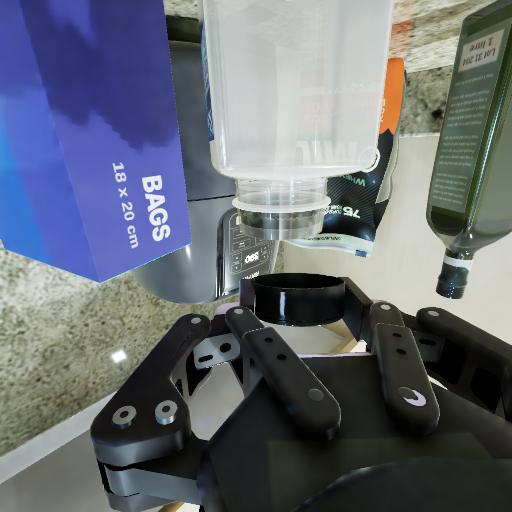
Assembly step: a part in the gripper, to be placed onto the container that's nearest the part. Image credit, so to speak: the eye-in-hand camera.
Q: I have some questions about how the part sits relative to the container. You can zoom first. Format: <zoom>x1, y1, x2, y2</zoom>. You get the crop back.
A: <zoom>180, 120, 430, 370</zoom>
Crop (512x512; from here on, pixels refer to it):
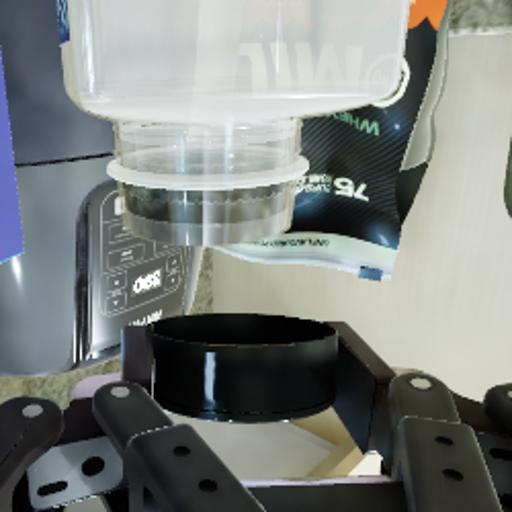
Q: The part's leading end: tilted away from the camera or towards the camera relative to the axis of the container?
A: away
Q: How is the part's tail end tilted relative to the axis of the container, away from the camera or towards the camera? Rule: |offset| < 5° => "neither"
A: towards
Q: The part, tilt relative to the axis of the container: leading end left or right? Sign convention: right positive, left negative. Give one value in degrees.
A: -1
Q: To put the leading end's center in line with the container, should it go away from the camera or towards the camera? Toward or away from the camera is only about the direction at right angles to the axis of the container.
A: away
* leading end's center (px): x=238, y=326
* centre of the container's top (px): x=206, y=220
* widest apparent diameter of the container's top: 169 px
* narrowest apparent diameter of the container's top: 46 px
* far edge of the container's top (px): x=208, y=200
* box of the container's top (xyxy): [123, 200, 291, 246]
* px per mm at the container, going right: 3.4
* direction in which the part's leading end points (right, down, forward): [-0.01, -1.00, -0.09]
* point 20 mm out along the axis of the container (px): x=206, y=284
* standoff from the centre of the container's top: 0.028 m
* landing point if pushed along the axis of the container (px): x=240, y=233
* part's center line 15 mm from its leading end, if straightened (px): x=237, y=372
